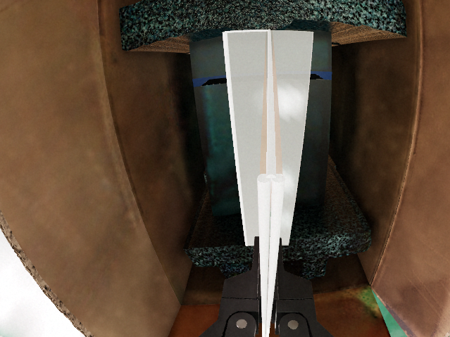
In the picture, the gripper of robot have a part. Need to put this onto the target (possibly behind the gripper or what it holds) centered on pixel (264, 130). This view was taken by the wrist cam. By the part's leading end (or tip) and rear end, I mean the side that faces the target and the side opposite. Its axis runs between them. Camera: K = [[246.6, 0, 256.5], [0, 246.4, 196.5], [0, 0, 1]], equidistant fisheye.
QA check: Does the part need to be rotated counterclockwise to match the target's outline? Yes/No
Yes
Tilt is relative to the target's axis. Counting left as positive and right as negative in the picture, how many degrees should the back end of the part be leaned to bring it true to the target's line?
-2°
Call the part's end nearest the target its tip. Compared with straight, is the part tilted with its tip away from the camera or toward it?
It's tilted with its tip toward the camera.
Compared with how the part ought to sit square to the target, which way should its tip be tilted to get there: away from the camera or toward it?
Away from the camera
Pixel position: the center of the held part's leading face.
[267, 174]
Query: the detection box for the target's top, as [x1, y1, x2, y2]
[187, 30, 331, 215]
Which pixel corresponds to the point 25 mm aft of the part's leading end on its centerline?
[268, 200]
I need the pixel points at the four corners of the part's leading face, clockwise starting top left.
[222, 30], [312, 30], [288, 244], [245, 244]
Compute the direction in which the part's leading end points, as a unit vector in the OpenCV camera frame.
[0.01, -0.76, 0.66]
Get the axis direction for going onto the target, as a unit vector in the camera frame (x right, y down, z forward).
[0.01, -0.52, 0.85]
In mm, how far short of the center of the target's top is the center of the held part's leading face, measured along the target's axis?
Can't tell exactly at this size: probably 102 to 132 mm. A closer look would settle it.
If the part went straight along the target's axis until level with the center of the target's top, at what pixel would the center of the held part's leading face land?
[264, 130]
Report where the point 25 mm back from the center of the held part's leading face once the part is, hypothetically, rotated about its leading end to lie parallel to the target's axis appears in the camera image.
[268, 191]
